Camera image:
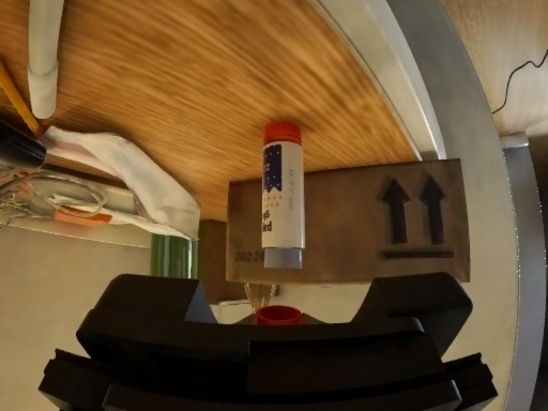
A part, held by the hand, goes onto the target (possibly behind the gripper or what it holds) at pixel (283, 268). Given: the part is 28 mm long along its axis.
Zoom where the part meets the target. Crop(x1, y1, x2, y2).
crop(230, 230, 340, 340)
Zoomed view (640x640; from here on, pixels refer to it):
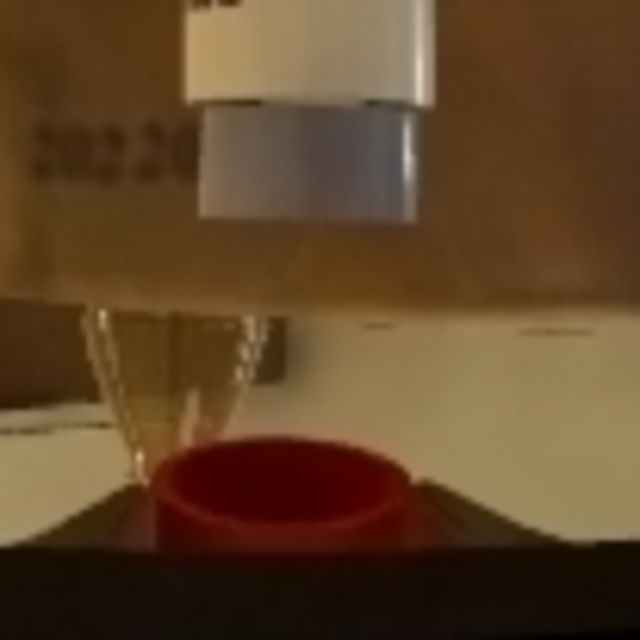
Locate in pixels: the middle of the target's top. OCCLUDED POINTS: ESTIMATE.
(308, 220)
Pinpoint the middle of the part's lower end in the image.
(281, 479)
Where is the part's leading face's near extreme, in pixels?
(279, 530)
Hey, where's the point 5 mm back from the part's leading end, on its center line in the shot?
(280, 523)
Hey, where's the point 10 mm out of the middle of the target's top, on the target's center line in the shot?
(306, 318)
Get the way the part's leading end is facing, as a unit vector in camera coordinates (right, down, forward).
[0.02, -1.00, 0.02]
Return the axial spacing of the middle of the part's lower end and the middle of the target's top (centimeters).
2.68 cm
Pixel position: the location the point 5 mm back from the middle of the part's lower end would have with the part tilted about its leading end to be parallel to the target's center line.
(280, 526)
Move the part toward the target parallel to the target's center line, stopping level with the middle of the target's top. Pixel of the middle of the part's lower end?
(287, 219)
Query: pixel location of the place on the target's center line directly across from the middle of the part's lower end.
(302, 481)
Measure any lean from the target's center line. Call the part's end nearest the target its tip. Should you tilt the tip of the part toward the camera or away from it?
away
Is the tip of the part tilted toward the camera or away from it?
toward
